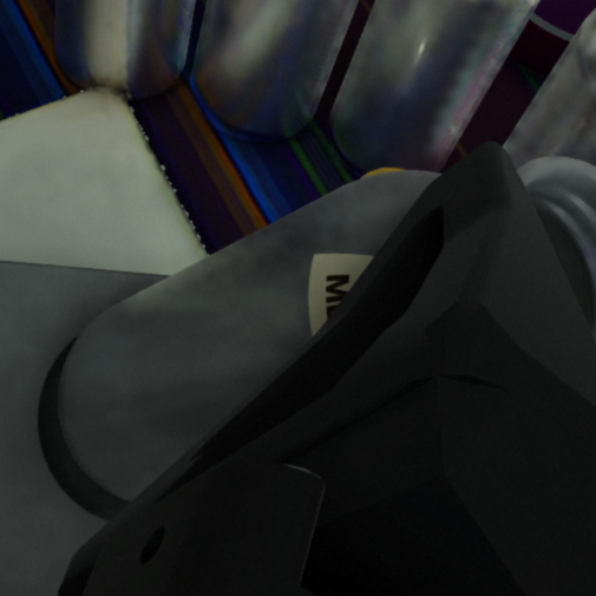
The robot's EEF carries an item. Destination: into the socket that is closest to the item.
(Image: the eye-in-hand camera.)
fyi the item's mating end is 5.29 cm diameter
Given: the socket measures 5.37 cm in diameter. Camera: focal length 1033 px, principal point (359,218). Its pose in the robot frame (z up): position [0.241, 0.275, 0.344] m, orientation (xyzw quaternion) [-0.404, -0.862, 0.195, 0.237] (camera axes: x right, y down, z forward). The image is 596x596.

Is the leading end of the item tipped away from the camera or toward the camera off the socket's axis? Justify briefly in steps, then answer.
If it were straight, the item would be seen about 22° from end-on
It's seen about 23° from end-on
Its back end leans 23 - 22 = 1° away from the camera, so its leading end points toward the camera
=> toward
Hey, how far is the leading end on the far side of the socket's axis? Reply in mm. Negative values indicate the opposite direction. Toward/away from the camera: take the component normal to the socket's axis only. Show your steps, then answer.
Leading end at (157,399), socket at (144,416)
Gap along the axis ≈ 3.6 mm
Pushed straight in, it lands at (152,401)
Its miss has a component of 13.0 px away from the camera
Scale that way ≈ 3.75 px/mm
Offset = 13.0 / 3.75 = 3.5 mm
=> +3.5
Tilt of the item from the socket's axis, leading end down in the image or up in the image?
up
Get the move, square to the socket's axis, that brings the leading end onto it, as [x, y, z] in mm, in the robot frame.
[4.4, 1.1, -0.4]
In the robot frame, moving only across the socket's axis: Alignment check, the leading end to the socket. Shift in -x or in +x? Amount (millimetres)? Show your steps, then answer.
Move down in the image ≈ 2.9 mm, along [0.42, 0.85, -0.32]
Move away from the camera ≈ -3.5 mm, along [-0.91, 0.39, -0.15]
x: 2.9 × 0.42 + -3.5 × -0.91 = 4.4 mm
=> +x, 4.4 mm
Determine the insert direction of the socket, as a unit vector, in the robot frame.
[0.00, -0.35, -0.94]
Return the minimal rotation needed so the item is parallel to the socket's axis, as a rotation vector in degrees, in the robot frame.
[2, 1, 0]
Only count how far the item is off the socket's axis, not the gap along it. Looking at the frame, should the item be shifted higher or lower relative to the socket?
Lower
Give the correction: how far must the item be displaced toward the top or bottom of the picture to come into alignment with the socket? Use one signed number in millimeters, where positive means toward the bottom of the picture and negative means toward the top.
+2.9 mm
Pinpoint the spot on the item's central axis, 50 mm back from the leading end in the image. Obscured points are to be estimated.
(247,371)
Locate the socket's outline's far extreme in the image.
(233,382)
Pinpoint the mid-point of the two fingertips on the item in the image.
(543,232)
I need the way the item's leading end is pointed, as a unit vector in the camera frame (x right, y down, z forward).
[-0.55, 0.26, 0.80]
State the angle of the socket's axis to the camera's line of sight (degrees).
21 deg
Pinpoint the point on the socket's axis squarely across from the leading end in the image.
(149,415)
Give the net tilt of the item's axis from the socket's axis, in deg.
3 deg
